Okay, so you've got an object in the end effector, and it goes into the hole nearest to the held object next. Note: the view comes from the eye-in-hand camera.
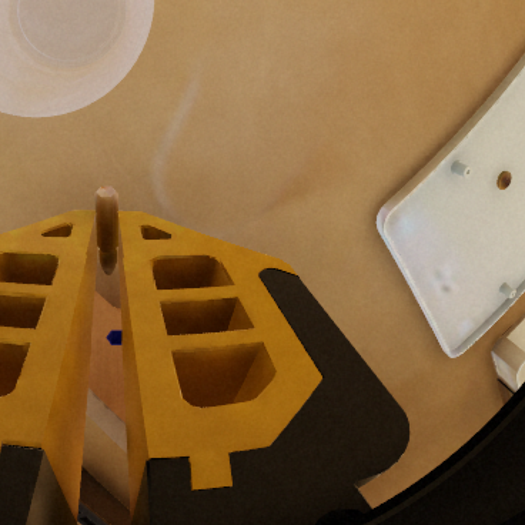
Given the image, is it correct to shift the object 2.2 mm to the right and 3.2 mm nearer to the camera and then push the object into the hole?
No. That move goes the wrong way. Move the object 2.2 mm to the right and 3.2 mm further from the camera. Then guide it straight in.
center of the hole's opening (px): (116, 337)
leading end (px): (108, 272)
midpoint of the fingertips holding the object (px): (105, 227)
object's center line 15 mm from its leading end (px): (107, 227)
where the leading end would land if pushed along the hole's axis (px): (108, 346)
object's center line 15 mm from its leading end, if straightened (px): (108, 226)
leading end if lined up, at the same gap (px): (118, 262)
